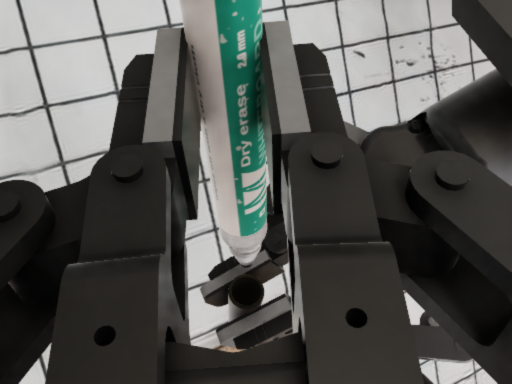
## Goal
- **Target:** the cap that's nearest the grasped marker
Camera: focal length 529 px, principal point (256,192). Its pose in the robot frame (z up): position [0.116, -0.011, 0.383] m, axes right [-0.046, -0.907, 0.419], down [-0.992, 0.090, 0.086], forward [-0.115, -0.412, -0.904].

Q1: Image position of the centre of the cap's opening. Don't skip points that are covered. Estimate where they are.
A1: (246,290)
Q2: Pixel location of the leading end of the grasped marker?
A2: (247,267)
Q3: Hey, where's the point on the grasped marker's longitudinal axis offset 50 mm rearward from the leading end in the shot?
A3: (239,191)
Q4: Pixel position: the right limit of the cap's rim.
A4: (261,293)
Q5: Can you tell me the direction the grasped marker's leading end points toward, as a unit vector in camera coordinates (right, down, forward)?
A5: [0.03, 0.56, 0.83]
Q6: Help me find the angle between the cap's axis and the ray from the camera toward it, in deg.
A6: 20°
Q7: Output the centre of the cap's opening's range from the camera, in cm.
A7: 23.6 cm
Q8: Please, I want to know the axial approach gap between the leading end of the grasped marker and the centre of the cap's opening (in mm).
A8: 37.9 mm
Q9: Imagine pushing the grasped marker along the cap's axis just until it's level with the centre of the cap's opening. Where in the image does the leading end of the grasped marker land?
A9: (242,300)
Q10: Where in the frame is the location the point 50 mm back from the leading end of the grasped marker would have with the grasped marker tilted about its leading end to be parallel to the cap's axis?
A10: (256,200)
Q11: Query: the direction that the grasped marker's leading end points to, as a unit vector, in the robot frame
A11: [-0.66, -0.32, -0.68]
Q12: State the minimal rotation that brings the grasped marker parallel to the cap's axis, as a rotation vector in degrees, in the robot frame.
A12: [4, -5, -2]
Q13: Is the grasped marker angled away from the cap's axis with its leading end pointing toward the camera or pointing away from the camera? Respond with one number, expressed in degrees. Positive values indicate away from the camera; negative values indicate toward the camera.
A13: -3
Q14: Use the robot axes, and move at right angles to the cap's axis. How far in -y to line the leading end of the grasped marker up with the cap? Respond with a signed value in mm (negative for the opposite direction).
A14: 2.9
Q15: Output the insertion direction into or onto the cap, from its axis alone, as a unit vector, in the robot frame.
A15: [-0.60, -0.25, -0.76]
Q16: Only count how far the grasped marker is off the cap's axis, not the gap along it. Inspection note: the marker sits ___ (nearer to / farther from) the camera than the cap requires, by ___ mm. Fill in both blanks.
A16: Nearer to, 4.7 mm
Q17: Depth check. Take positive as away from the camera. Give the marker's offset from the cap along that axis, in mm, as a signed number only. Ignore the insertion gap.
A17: -4.7
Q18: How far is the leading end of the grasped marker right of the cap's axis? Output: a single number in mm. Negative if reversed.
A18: -1.1
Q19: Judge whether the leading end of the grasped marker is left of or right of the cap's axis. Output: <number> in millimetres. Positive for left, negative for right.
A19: 1.1
